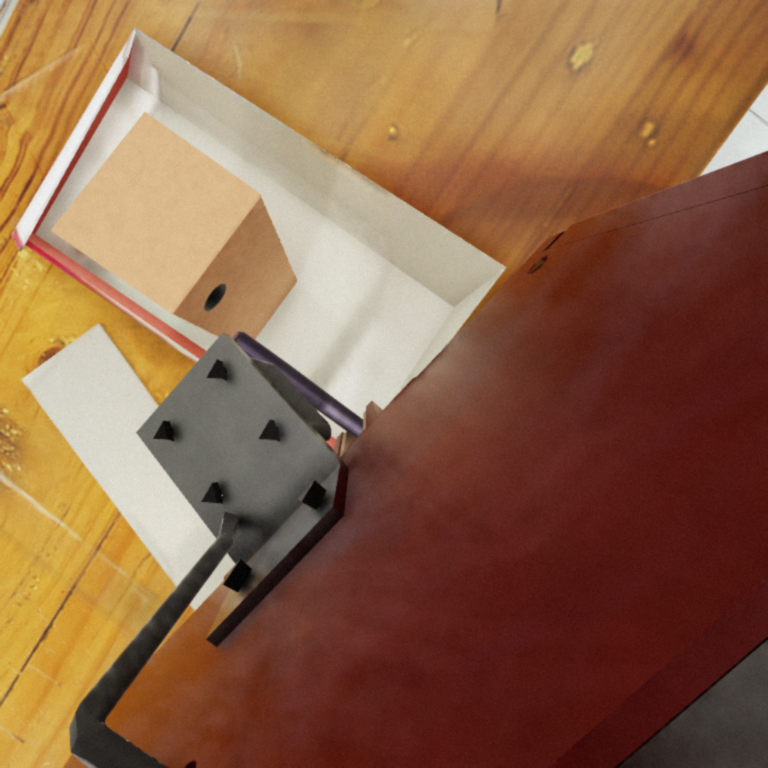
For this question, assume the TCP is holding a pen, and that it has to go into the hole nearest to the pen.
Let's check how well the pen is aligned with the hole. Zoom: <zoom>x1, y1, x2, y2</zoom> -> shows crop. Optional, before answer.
<zoom>150, 270, 320, 440</zoom>
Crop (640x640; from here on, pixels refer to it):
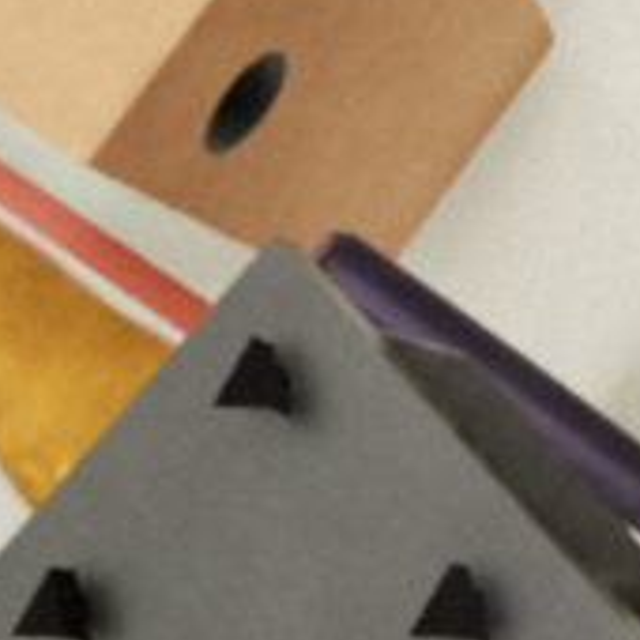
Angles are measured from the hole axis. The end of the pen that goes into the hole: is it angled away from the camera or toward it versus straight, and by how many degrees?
Toward the camera, 27°
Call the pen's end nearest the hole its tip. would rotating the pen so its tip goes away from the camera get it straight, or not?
yes
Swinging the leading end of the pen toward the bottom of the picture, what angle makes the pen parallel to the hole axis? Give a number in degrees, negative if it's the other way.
2
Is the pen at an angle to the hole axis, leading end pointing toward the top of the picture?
Yes
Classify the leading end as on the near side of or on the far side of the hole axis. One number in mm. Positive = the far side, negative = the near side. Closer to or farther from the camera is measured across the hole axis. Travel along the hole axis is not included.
0.4
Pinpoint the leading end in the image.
(317, 253)
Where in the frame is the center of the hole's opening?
(246, 104)
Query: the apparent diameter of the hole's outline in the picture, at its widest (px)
107
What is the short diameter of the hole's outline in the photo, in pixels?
41
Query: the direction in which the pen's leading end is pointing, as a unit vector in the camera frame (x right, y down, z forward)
[-0.67, -0.56, -0.48]
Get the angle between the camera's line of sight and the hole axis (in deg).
69
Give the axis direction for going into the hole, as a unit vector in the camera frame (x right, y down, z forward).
[-0.82, -0.57, -0.04]
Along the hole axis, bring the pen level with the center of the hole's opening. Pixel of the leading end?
(198, 171)
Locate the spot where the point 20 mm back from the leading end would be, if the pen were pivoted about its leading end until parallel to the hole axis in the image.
(514, 390)
